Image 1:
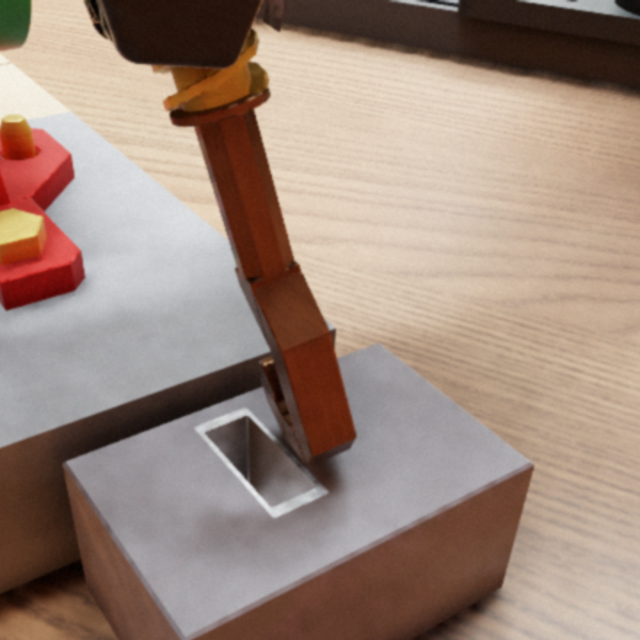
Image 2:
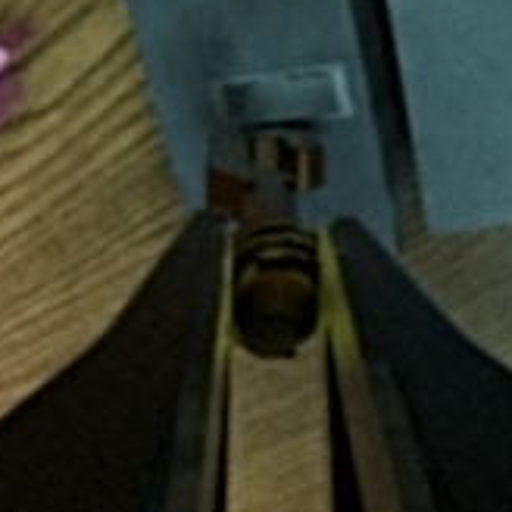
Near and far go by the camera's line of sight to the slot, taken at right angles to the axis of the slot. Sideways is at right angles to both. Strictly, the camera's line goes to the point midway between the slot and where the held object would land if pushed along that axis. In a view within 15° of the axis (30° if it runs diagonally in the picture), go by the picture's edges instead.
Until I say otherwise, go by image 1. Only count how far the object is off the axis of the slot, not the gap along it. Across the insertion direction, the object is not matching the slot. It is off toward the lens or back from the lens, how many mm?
Back from the lens, 1 mm.
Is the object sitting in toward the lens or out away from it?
out
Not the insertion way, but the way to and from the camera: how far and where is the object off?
1 mm too far from the camera
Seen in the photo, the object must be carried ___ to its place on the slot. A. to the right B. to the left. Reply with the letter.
B
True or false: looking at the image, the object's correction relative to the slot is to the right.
False
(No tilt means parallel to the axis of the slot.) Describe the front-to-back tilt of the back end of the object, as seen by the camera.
Leaning away from the camera
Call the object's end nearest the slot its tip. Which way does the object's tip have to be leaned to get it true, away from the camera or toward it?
Away
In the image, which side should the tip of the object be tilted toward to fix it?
Left
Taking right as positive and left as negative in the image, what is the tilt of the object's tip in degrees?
15°
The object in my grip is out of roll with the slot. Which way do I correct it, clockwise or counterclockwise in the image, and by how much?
Counterclockwise, by 11°.
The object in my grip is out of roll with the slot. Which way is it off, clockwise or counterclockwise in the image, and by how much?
Clockwise, by 11°.
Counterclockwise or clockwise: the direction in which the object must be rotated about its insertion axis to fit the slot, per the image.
counterclockwise
